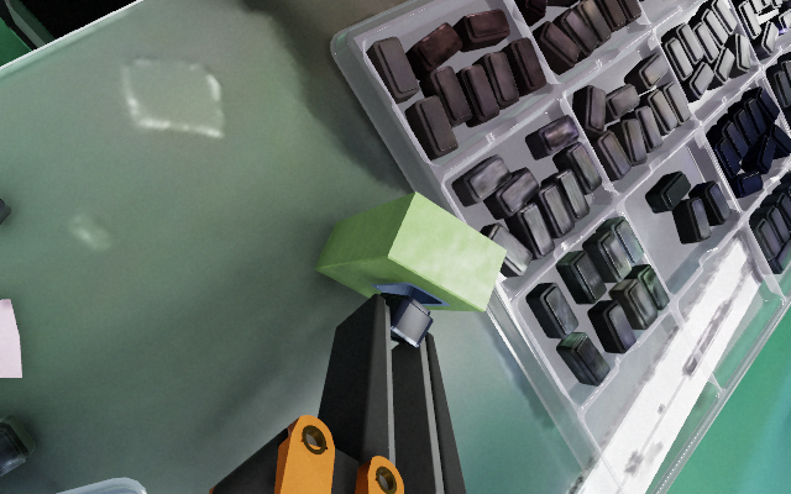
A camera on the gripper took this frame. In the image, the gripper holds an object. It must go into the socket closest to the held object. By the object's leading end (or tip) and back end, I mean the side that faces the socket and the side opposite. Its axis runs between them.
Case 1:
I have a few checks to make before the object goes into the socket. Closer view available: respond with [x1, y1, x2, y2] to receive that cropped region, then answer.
[350, 230, 500, 380]
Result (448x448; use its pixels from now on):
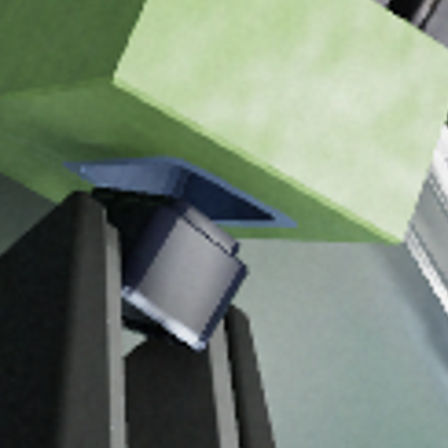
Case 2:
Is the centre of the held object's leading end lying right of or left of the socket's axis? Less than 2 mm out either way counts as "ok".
ok
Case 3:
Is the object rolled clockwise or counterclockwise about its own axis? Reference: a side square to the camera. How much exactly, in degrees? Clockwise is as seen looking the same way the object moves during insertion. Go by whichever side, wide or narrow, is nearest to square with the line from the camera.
clockwise, 26°
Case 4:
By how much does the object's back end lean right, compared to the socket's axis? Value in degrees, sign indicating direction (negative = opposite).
-9
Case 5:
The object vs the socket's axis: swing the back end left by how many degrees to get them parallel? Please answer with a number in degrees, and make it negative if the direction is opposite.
-9
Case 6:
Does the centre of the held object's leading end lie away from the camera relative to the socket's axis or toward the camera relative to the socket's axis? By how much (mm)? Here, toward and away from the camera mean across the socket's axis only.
toward, 6.2 mm
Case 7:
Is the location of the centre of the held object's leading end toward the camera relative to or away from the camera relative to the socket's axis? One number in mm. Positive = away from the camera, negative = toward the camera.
-6.2
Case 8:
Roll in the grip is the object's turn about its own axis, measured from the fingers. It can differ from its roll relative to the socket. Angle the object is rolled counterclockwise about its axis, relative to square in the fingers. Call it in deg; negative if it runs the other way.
1
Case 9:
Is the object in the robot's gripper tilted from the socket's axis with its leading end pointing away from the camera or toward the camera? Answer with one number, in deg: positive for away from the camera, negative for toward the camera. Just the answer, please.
0
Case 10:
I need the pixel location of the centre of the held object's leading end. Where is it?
(165, 214)
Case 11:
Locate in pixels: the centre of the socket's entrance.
(173, 193)
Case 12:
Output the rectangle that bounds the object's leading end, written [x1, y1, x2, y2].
[90, 183, 247, 247]
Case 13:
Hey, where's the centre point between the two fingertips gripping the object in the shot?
(105, 323)
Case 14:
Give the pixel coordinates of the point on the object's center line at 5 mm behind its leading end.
(143, 249)
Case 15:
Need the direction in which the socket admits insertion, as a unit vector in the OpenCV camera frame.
[0.38, -0.88, 0.29]
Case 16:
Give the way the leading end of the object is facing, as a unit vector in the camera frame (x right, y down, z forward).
[0.51, -0.81, 0.28]
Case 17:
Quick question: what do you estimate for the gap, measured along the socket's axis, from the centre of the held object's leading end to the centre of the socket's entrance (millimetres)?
4.1 mm
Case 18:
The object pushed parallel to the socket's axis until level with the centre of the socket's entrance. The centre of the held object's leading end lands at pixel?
(177, 183)
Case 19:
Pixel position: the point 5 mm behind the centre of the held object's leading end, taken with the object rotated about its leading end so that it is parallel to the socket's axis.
(149, 251)
